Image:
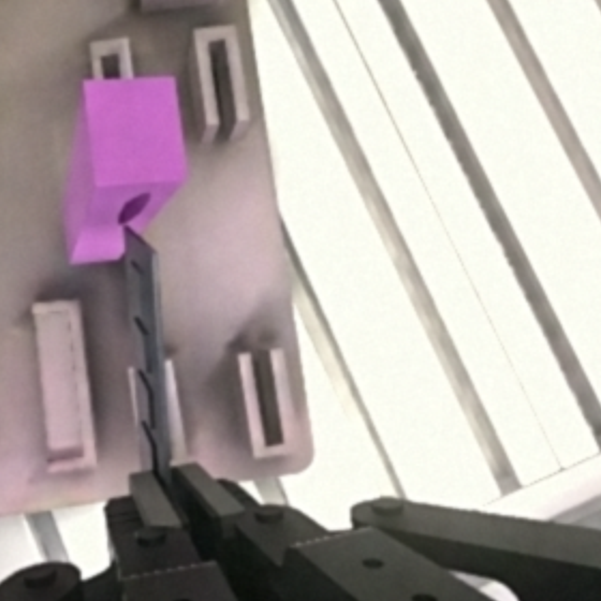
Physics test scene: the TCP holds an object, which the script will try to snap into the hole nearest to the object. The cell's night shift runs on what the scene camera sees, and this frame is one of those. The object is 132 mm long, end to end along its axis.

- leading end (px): (138, 237)
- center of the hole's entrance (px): (132, 210)
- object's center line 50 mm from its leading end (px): (151, 440)
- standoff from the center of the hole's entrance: 7.5 mm
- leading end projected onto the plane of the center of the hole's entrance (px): (134, 204)
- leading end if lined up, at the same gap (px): (135, 242)

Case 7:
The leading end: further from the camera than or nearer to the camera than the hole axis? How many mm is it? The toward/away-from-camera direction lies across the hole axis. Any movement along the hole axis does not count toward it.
Unclear from this view: somewhere between 11.0 mm nearer and 1.0 mm nearer. A closer look or another angle would help.

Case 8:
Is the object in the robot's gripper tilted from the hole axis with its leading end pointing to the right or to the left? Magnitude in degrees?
right, 3 deg

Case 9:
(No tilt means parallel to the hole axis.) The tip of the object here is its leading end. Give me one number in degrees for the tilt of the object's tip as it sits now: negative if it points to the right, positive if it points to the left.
-3°

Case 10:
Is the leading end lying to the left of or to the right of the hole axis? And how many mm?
right, 0.7 mm

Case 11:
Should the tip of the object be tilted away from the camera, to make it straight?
Yes

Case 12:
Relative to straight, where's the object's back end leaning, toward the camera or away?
It's leaning away from the camera.
